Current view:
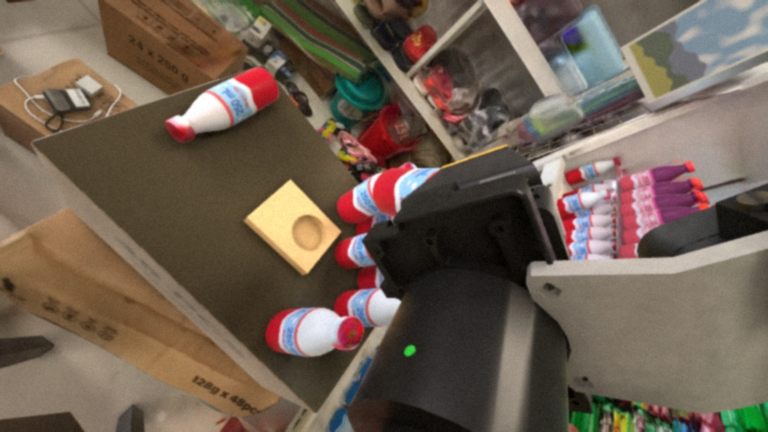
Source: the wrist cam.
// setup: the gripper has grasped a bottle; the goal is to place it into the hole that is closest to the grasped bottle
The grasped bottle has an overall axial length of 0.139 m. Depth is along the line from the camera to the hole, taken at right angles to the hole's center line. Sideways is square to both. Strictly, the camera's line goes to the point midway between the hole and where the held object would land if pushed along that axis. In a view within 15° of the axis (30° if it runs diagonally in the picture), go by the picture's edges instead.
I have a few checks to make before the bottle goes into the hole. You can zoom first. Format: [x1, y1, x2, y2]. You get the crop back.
[280, 90, 490, 300]
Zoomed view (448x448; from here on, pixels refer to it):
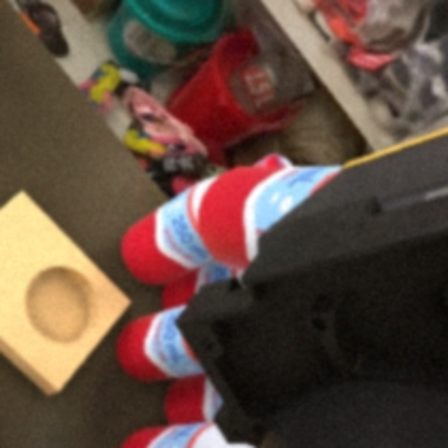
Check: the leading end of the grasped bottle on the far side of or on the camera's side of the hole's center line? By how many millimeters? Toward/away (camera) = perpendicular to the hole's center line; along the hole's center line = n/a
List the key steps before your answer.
Leading end at (239, 217), hole at (63, 304)
Gap along the axis ≈ 143.3 mm
Pushed straight in, it lands at (96, 295)
Its miss has a component of 33.0 px away from the camera
Scale that way ≈ 1.45 px/mm
Offset = 33.0 / 1.45 = 22.8 mm
Answer: Far side, 22.8 mm
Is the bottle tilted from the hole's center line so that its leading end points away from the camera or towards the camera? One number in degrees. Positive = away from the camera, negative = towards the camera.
22
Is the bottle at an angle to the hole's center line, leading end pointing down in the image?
No
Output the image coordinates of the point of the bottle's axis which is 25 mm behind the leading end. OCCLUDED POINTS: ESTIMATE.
(268, 221)
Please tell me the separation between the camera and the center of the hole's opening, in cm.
39.5 cm
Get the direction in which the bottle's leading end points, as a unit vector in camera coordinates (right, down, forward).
[-0.45, -0.14, 0.88]
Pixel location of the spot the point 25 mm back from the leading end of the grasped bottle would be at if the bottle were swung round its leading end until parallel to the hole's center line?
(276, 197)
